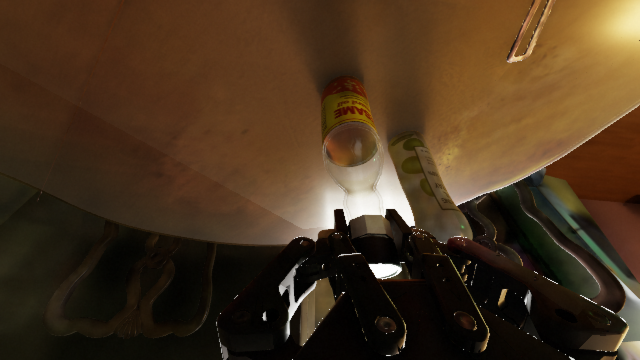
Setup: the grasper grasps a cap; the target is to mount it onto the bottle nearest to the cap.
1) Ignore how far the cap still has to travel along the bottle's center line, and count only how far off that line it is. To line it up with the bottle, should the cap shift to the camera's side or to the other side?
the camera's side
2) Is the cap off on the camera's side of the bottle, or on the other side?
the other side
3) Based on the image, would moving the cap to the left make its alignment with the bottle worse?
Yes
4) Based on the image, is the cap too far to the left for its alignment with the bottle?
Yes
